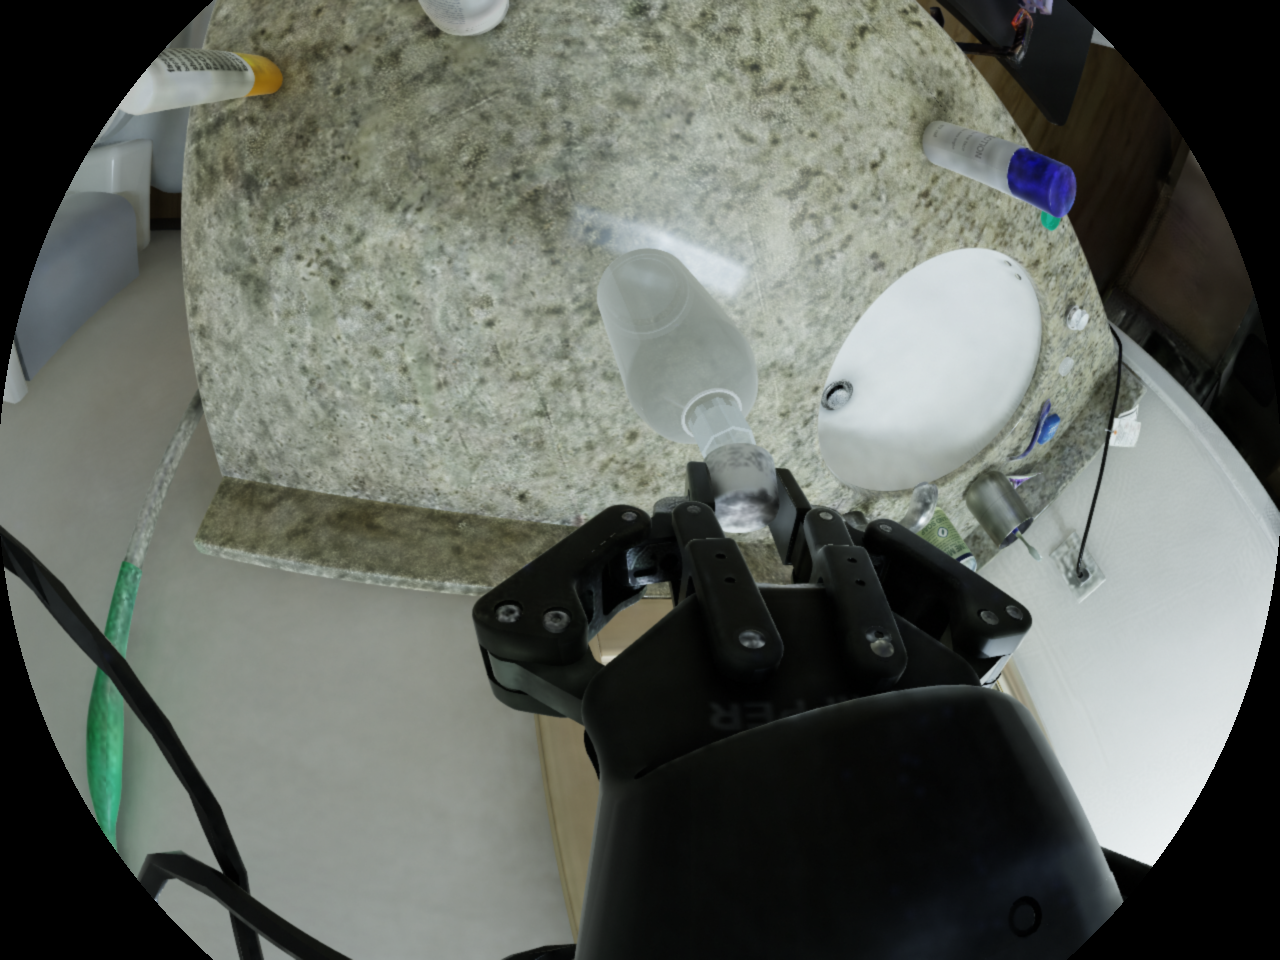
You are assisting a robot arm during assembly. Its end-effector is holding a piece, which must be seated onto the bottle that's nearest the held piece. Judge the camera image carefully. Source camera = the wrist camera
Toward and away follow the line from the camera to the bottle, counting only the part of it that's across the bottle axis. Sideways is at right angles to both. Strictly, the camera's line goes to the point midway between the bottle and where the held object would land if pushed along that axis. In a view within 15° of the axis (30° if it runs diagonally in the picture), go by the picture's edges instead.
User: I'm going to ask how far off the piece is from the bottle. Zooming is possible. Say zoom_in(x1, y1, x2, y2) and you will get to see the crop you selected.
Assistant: zoom_in(640, 380, 790, 530)
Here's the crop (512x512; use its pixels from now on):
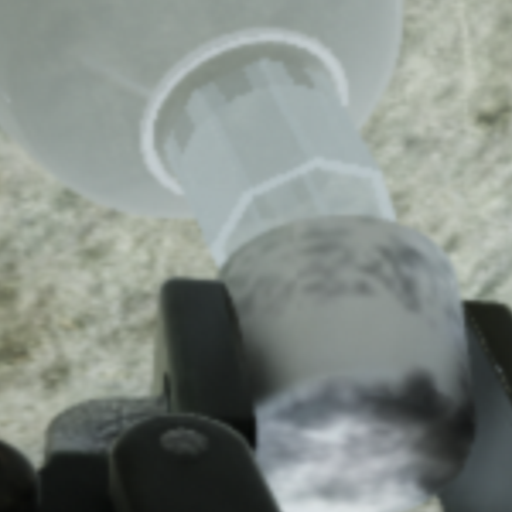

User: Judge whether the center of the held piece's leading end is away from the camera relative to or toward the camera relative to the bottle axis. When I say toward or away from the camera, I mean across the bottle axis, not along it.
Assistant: Away

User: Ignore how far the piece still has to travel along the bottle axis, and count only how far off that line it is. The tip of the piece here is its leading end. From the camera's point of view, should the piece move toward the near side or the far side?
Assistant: Toward the near side.

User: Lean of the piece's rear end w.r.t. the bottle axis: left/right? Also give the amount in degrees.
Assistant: Left, 17°

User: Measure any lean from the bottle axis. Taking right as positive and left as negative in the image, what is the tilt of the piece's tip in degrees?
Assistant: 17°
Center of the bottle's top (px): (305, 235)
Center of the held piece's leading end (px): (334, 298)
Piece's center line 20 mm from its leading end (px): (346, 446)
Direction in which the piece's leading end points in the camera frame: [0.07, -0.80, 0.60]
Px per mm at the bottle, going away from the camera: 5.8
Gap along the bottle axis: 8 mm
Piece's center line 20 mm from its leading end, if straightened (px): (399, 430)
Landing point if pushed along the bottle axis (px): (310, 250)
